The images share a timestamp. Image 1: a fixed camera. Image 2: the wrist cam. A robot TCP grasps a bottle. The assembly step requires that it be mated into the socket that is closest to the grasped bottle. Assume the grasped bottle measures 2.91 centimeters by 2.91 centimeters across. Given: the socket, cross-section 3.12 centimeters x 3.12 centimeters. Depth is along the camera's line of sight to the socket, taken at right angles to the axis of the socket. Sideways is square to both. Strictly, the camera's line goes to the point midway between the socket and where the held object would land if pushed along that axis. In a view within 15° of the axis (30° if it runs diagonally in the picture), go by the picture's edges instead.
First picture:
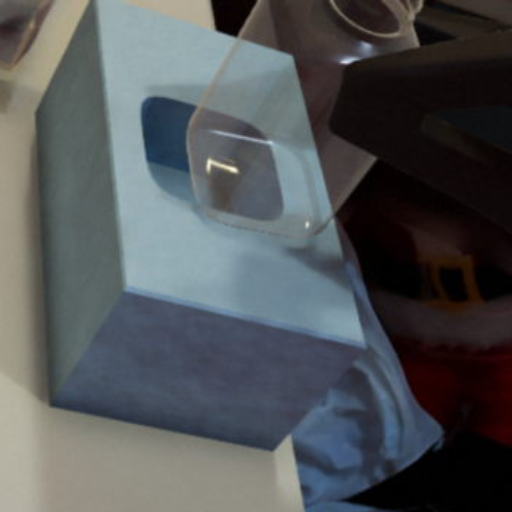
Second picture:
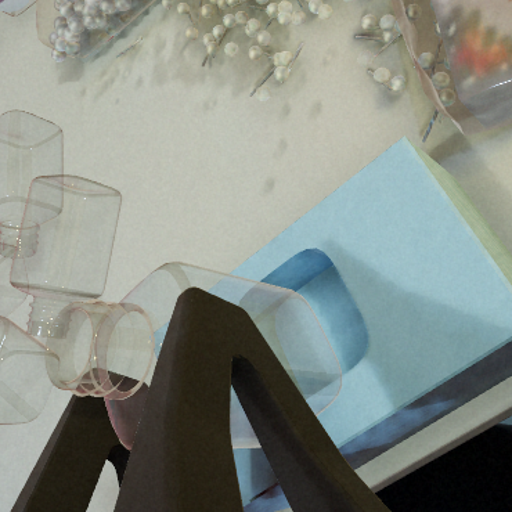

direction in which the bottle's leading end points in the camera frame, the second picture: [0.63, 0.28, 0.73]
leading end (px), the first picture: (249,184)
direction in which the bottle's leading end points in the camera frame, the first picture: [-0.32, 0.56, 0.77]
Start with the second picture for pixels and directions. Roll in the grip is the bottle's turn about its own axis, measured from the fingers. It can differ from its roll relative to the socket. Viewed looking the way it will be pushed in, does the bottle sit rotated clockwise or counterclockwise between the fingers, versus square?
counterclockwise
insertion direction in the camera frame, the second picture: [0.56, 0.28, 0.78]
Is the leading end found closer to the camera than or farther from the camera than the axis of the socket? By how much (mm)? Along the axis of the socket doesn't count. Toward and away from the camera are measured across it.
1 mm farther
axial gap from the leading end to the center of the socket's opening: 1 mm
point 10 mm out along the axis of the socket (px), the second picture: (274,321)
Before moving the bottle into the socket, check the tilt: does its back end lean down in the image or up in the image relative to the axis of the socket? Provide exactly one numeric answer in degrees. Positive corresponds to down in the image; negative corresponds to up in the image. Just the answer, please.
0
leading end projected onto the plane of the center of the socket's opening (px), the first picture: (246,188)
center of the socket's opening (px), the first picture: (211,157)
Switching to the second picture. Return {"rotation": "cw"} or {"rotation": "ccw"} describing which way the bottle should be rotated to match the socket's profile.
{"rotation": "cw"}
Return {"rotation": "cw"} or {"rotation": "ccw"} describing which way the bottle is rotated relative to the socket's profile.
{"rotation": "ccw"}
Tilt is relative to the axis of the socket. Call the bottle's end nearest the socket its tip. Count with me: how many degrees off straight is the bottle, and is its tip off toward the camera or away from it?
5 degrees, toward the camera.
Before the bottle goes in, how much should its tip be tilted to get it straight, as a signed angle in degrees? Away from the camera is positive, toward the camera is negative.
+5°
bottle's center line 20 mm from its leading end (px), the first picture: (295,115)
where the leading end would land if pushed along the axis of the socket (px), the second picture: (288,367)
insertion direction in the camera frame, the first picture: [-0.37, 0.60, 0.71]
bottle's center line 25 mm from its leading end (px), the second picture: (211,359)
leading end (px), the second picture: (285,367)
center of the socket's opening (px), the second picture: (297,325)
